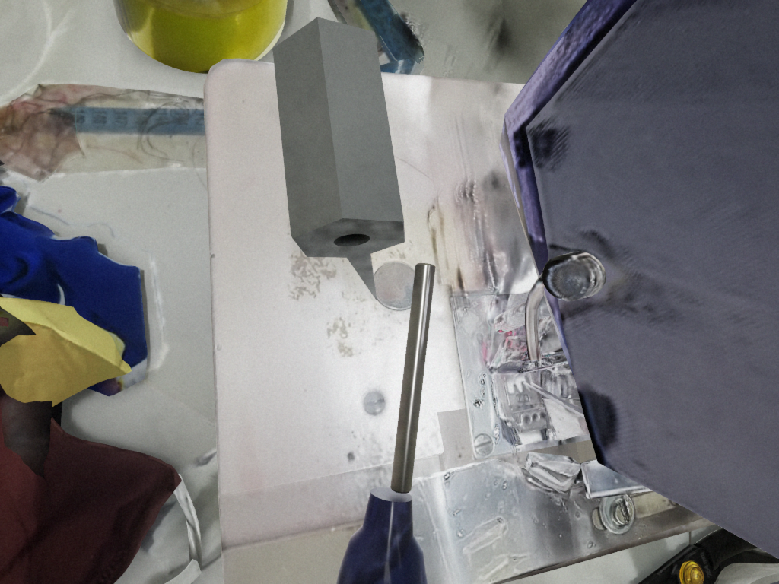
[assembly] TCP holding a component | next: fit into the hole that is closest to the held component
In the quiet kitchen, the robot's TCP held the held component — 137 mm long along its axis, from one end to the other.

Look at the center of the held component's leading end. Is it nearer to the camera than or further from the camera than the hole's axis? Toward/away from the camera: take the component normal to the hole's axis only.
Further
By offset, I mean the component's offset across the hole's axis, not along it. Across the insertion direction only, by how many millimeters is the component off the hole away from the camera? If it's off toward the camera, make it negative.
+16.2 mm
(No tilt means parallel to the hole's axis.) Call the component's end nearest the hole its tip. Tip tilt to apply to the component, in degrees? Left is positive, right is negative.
+14°
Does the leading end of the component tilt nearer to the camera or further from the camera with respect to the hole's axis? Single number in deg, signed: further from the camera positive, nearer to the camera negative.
-8
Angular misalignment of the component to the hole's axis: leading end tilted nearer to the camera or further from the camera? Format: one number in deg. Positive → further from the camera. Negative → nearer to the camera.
-8
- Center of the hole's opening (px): (351, 240)
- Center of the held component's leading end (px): (425, 264)
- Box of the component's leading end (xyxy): [415, 262, 435, 266]
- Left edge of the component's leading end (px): (415, 263)
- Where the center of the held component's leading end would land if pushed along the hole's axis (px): (423, 253)
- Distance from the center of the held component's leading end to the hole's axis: 22.2 mm
